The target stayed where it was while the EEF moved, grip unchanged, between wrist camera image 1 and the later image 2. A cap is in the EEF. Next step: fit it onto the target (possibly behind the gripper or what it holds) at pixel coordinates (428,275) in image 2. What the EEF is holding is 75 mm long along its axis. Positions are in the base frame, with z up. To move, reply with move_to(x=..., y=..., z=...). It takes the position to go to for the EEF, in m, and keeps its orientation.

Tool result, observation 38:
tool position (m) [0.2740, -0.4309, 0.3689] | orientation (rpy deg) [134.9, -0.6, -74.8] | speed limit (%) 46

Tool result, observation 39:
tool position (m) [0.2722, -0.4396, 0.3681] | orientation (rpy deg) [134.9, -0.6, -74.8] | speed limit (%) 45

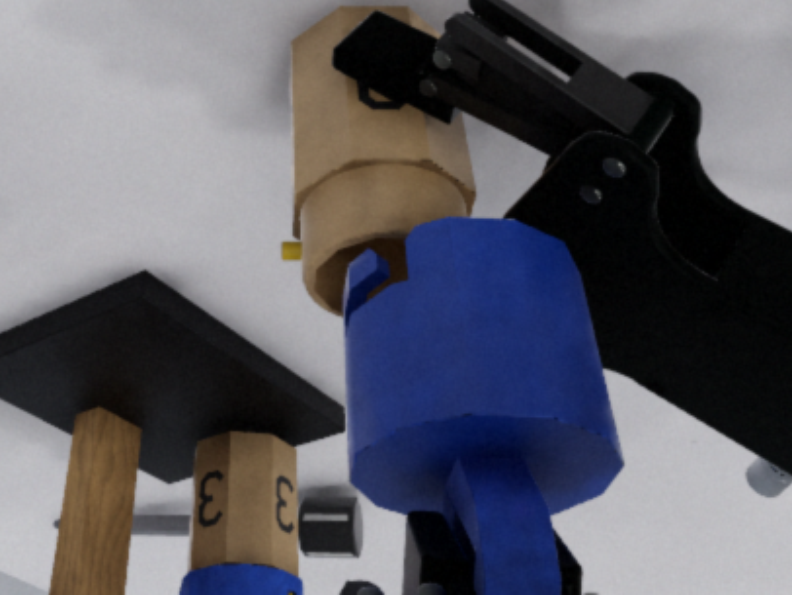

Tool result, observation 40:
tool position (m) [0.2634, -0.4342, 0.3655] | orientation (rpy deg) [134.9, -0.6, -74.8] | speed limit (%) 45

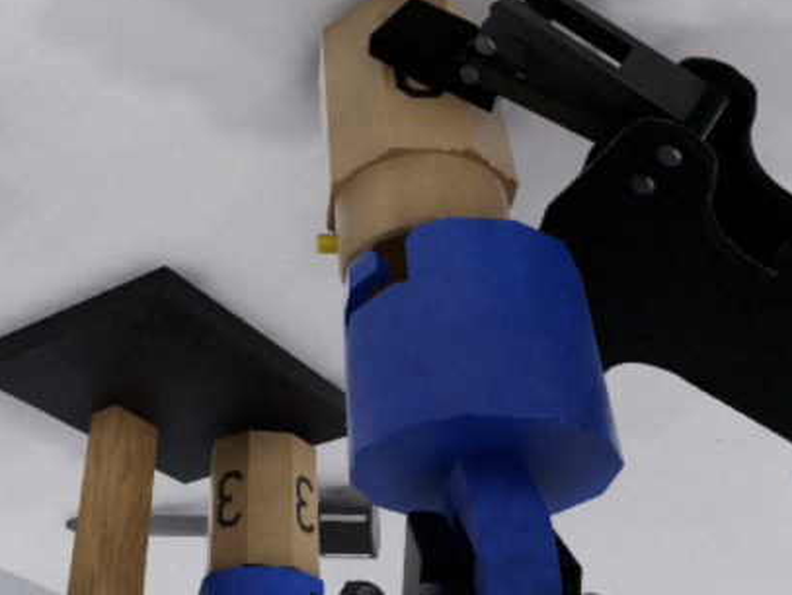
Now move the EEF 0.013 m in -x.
move_to(x=0.2504, y=-0.4342, z=0.3655)
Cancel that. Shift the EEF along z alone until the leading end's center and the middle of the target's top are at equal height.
move_to(x=0.2634, y=-0.4342, z=0.3609)
